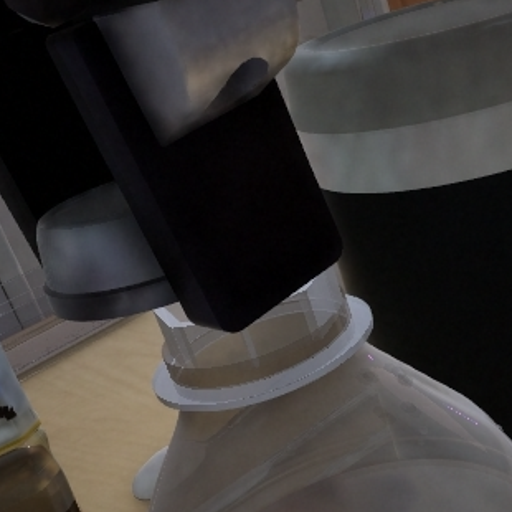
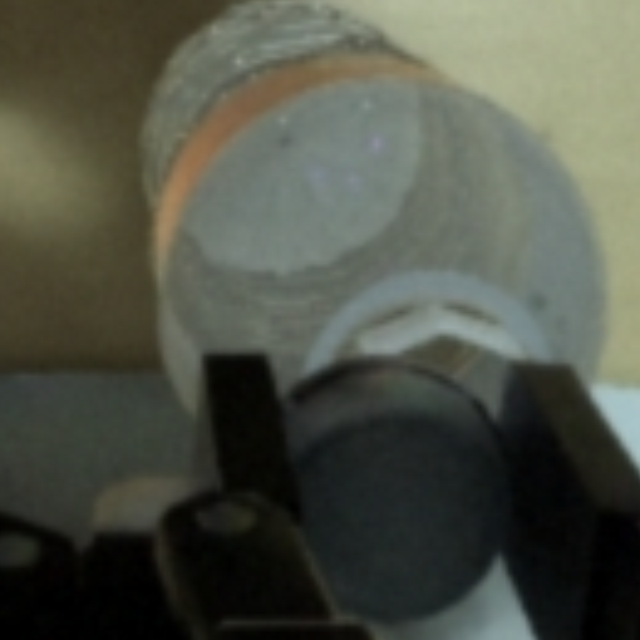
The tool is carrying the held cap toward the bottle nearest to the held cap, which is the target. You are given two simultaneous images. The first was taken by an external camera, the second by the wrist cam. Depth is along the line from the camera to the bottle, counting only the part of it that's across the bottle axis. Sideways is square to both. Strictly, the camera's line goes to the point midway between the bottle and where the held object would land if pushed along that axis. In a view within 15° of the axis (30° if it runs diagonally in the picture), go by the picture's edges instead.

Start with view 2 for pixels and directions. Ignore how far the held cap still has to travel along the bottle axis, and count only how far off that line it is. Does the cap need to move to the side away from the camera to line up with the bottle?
No

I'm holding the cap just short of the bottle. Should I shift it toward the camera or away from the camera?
I should shift it toward the camera.

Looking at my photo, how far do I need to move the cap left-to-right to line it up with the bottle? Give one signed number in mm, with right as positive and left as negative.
+9.8 mm

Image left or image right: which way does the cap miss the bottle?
Image left
